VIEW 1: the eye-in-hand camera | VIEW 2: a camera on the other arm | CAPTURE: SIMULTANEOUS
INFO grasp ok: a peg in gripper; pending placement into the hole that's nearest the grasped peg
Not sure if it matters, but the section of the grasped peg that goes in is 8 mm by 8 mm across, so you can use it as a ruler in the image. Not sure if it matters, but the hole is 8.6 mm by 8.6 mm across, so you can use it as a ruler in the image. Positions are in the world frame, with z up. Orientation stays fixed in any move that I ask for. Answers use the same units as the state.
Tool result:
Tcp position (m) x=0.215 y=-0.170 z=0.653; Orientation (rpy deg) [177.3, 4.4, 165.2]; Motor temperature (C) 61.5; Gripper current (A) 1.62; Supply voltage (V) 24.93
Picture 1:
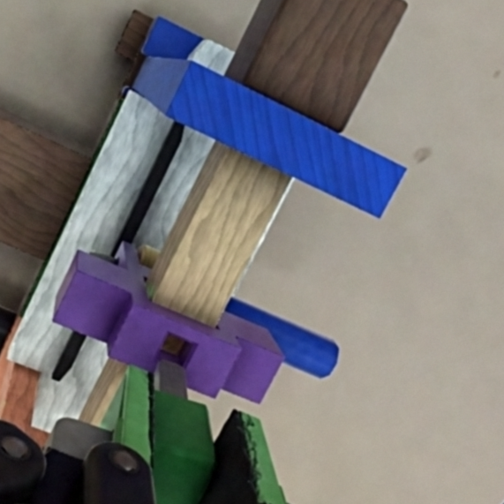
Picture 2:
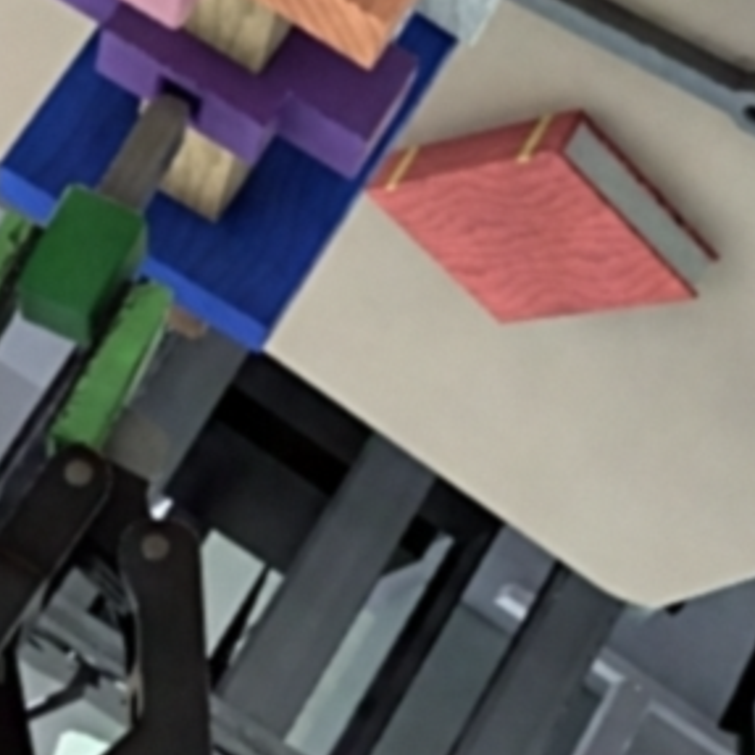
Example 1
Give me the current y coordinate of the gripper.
-0.170 m
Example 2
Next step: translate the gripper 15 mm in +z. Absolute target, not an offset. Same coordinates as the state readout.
x=0.215 y=-0.170 z=0.668
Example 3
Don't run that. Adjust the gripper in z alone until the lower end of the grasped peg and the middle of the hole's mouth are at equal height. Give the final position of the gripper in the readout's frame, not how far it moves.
x=0.215 y=-0.170 z=0.650
